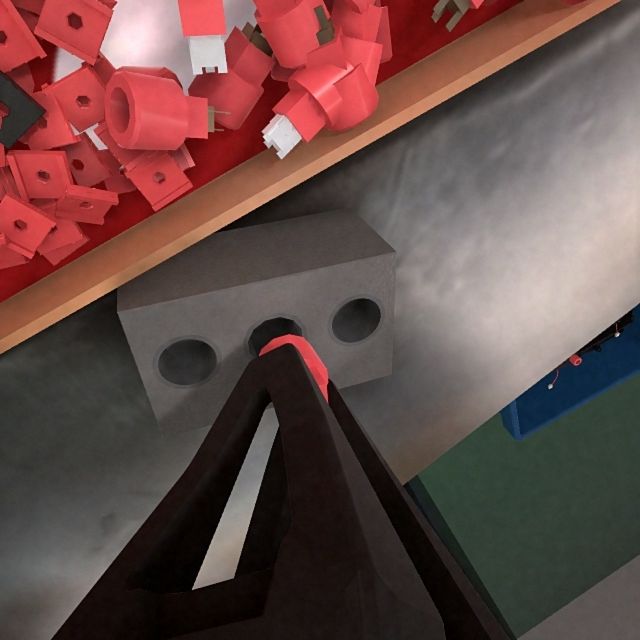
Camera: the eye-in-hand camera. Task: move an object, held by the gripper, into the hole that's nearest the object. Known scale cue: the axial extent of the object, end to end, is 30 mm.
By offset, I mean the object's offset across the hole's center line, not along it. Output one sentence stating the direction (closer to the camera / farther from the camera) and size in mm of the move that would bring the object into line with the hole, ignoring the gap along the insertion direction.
Move it 4 mm farther from the camera.

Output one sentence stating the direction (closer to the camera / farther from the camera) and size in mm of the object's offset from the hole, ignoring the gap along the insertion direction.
The object is 4 mm closer to the camera.

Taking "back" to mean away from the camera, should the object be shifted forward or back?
back

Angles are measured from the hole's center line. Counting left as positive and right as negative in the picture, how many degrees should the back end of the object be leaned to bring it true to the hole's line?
4°

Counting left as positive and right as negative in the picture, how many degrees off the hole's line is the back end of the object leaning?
-4°

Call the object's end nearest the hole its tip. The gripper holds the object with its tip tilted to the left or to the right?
The tip is tilted to the left.
